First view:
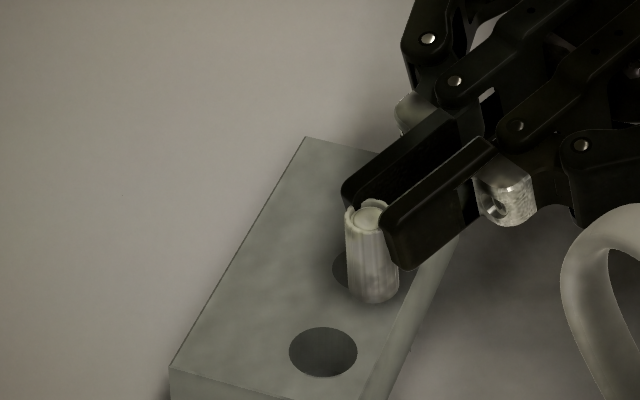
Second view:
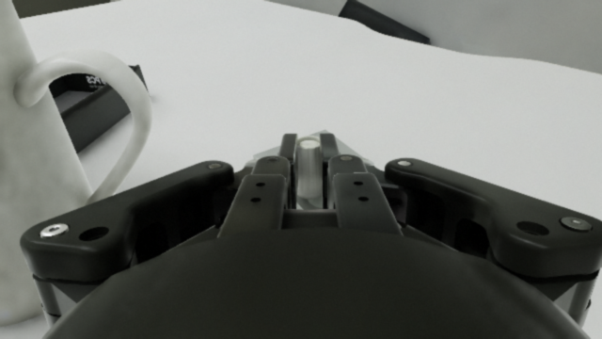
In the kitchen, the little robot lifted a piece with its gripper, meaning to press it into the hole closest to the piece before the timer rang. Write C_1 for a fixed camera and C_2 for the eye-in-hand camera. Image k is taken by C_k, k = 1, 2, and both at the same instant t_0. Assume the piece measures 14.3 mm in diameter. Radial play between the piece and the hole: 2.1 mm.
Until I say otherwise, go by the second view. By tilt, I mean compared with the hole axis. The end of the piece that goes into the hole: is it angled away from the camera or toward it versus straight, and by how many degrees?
Toward the camera, 5.7°
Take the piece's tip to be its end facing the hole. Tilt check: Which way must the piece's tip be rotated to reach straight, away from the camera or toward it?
The tip must be rotated 5.7° away from the camera.
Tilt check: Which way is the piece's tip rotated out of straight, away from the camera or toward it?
The tip is rotated 5.7° toward the camera.
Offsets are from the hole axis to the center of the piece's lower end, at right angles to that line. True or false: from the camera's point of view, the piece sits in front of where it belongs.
False
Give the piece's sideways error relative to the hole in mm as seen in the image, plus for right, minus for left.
-7 mm
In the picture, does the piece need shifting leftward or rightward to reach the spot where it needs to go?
It needs shifting rightward.
